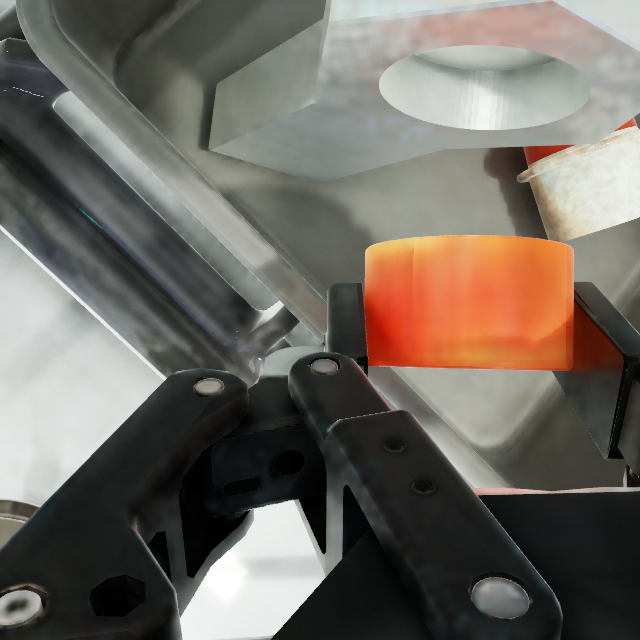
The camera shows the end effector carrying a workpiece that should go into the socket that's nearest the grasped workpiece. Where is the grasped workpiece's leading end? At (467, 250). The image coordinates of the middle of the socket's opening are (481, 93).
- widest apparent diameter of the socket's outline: 211 px
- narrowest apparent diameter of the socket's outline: 85 px
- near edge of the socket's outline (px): (486, 45)
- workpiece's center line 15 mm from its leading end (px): (466, 322)
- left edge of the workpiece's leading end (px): (366, 251)
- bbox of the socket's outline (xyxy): [379, 45, 590, 129]
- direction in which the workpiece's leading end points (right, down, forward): [0.02, -1.00, 0.05]
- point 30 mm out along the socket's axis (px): (468, 231)
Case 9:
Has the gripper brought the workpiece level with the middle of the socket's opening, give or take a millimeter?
no
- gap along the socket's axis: 33.8 mm
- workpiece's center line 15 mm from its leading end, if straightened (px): (460, 321)
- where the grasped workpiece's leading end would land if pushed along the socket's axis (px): (482, 96)
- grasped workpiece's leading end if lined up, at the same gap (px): (466, 249)
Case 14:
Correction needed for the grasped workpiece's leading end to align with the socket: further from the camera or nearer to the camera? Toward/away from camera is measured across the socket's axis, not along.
nearer
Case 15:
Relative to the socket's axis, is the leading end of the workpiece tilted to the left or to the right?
left
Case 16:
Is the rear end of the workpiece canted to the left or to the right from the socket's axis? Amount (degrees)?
4.6° right
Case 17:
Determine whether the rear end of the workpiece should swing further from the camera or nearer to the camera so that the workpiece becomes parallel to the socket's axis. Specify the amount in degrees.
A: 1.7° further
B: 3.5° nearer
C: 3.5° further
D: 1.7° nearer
B
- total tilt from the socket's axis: 5.8°
